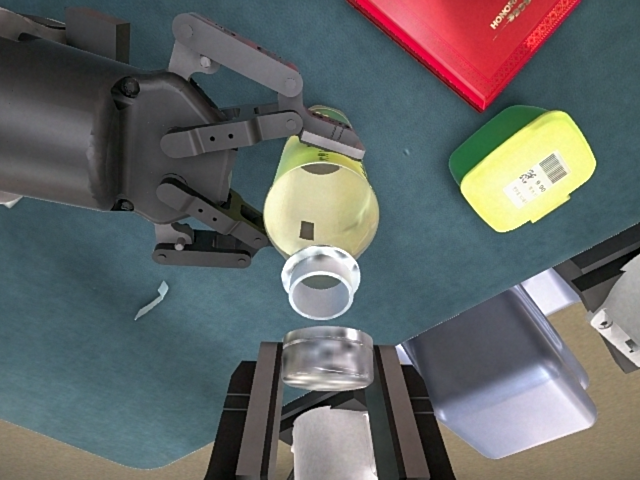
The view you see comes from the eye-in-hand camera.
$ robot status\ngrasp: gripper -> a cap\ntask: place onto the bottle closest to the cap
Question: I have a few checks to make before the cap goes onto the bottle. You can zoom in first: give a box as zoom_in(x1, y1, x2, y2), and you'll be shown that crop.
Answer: zoom_in(200, 190, 430, 420)
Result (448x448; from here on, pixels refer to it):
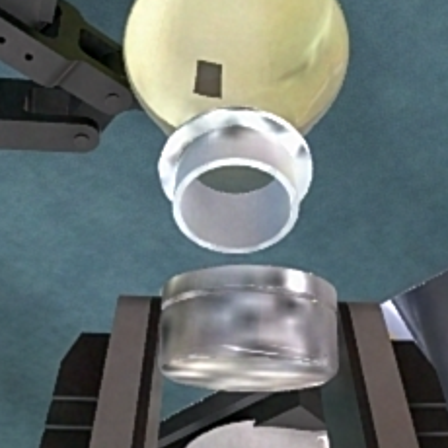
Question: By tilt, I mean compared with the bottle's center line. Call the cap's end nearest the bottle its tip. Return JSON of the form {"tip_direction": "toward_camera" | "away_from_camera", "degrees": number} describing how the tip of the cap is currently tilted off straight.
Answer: {"tip_direction": "toward_camera", "degrees": 23}
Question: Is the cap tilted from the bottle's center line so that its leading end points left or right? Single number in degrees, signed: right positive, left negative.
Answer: 2
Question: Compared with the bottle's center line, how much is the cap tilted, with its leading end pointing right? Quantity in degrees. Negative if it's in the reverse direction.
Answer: 2
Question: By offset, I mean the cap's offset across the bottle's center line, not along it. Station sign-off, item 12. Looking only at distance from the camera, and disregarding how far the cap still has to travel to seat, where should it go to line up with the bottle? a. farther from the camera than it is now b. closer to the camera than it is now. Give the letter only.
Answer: a
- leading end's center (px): x=248, y=294
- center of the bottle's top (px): x=235, y=209
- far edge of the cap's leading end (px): x=249, y=318
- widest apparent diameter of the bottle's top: 127 px
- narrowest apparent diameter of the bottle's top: 94 px
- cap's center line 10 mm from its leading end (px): x=247, y=359
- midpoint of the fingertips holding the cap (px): x=246, y=369
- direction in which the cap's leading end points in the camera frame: [0.02, -0.83, 0.56]
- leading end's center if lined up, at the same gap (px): x=236, y=310
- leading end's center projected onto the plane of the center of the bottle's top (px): x=245, y=193
